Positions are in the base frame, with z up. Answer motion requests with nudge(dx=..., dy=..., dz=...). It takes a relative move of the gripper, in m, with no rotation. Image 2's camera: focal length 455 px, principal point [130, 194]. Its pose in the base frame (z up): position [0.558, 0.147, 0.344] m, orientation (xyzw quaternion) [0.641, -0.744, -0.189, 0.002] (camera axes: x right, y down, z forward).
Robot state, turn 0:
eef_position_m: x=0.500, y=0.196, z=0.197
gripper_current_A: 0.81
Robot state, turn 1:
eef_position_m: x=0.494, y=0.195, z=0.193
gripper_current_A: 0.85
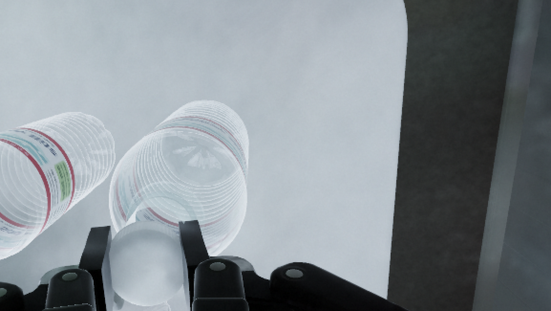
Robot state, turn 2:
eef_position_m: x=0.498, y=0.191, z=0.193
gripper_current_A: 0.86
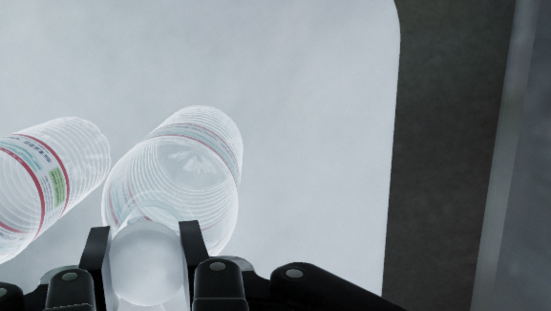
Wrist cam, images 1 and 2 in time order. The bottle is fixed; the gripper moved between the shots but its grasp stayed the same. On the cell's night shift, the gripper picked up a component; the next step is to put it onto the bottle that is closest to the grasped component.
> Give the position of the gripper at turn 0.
x=0.500, y=0.196, z=0.197

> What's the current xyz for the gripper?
x=0.498, y=0.191, z=0.193

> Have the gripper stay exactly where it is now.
nudge(dx=0.000, dy=0.000, dz=0.000)

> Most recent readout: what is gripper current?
0.86 A
